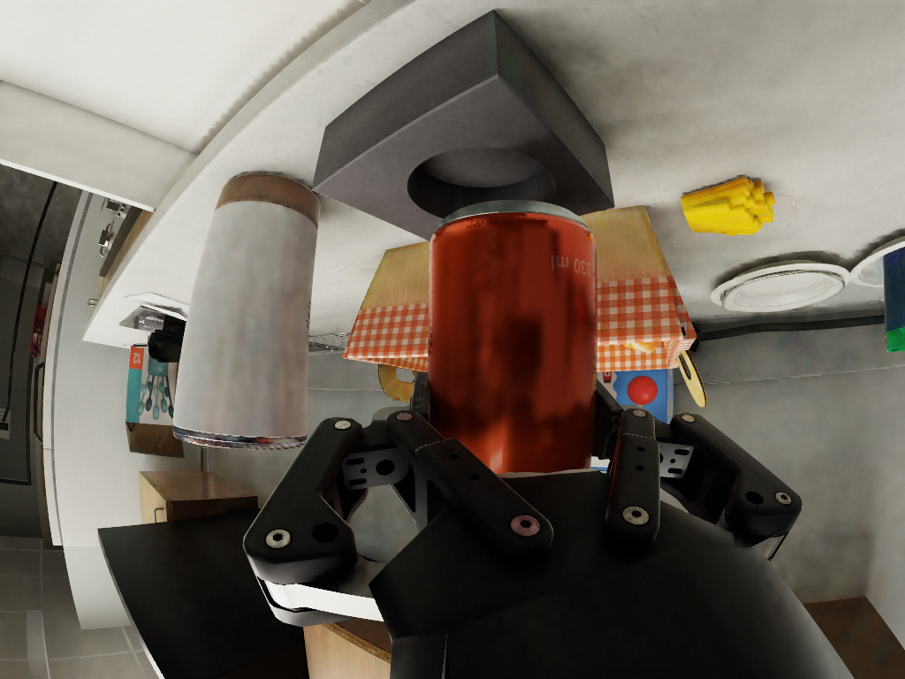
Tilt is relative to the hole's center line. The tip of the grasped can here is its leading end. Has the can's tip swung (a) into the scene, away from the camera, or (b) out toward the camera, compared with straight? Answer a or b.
b
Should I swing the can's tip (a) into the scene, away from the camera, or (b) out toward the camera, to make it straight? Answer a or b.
a
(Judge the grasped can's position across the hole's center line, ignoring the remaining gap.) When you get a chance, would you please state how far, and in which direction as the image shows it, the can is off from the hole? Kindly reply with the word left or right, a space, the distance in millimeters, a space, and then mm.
right 13.2 mm
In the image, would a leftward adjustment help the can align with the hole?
Yes
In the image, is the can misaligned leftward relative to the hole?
No
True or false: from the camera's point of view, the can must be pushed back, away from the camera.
True
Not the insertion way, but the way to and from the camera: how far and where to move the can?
13.5 mm farther from the camera
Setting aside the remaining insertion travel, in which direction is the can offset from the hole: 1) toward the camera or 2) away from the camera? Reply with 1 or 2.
1
